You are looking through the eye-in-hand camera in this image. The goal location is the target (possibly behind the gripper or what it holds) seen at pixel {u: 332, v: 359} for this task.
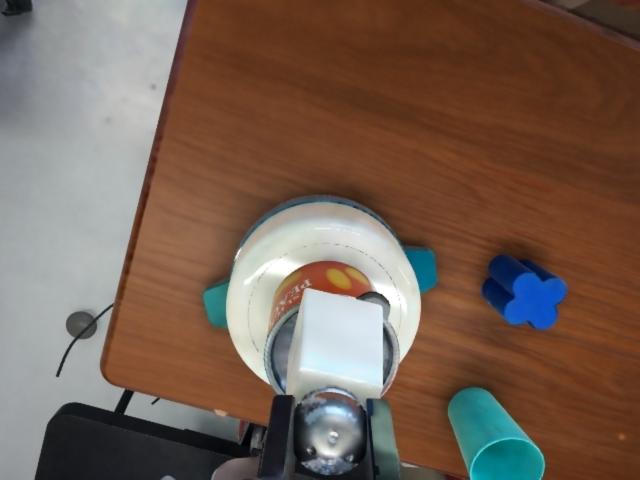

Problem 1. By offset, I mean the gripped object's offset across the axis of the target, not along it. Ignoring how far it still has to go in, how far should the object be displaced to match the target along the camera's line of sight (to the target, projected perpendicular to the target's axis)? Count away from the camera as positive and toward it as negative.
+18.1 mm
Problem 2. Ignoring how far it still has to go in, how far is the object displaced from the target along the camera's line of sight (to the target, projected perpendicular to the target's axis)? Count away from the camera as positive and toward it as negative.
-18.1 mm
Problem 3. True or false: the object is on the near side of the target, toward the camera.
True
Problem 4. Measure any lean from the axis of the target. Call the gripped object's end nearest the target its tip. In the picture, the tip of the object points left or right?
right
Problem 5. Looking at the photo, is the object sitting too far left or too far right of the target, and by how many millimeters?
Too far right, 2.9 mm
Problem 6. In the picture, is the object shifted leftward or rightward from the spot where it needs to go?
It's shifted rightward.
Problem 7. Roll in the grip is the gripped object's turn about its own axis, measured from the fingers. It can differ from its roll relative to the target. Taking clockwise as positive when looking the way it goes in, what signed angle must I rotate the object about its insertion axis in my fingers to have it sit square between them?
-12°
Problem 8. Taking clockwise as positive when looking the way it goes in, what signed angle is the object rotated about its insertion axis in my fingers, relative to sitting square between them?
12°
